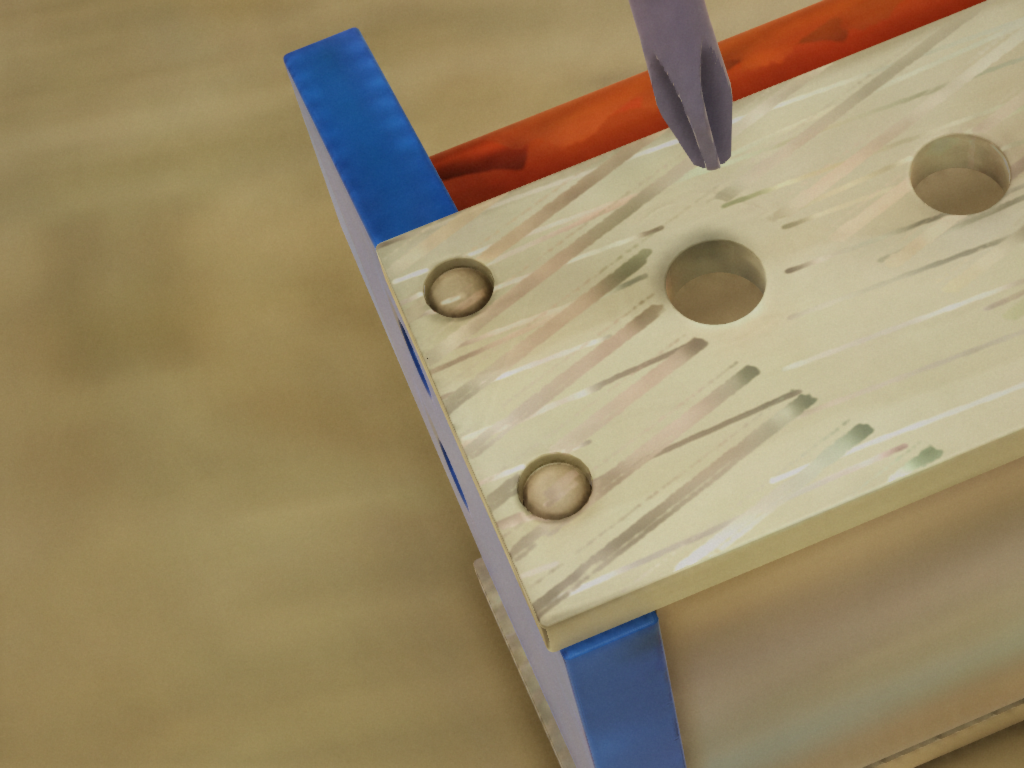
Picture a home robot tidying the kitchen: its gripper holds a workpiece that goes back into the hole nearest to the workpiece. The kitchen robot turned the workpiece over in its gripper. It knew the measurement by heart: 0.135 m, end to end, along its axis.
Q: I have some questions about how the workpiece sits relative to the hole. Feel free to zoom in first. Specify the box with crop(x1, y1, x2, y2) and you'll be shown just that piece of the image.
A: crop(480, 0, 960, 480)
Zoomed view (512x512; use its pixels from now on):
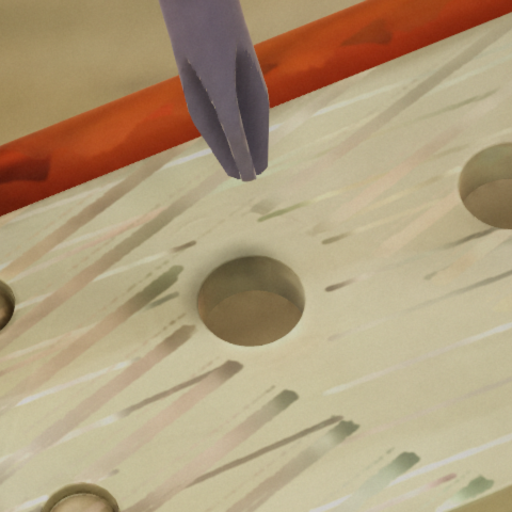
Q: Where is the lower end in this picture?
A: (248, 172)
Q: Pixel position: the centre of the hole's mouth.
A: (251, 300)
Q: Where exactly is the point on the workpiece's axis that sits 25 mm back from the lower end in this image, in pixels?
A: (205, 22)
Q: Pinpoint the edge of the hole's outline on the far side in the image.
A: (246, 255)
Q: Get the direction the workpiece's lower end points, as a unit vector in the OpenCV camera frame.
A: [0.27, 0.67, 0.69]
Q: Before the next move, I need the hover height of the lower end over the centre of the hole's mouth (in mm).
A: 27 mm
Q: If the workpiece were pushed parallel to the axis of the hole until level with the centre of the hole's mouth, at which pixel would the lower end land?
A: (260, 285)
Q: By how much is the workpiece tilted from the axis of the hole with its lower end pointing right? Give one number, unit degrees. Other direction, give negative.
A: +8
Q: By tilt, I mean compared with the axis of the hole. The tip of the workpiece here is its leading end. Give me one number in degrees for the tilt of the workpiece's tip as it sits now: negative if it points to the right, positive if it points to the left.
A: -8°
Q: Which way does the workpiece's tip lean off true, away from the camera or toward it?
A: Toward
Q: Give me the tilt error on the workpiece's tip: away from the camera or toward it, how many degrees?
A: Toward the camera, 14°
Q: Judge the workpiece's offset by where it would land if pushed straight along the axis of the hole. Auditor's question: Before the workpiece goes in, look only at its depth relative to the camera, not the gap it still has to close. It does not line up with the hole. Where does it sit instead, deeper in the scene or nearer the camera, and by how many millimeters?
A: Deeper in the scene, 2 mm
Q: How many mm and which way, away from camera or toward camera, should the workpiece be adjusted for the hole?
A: 2 mm toward the camera.
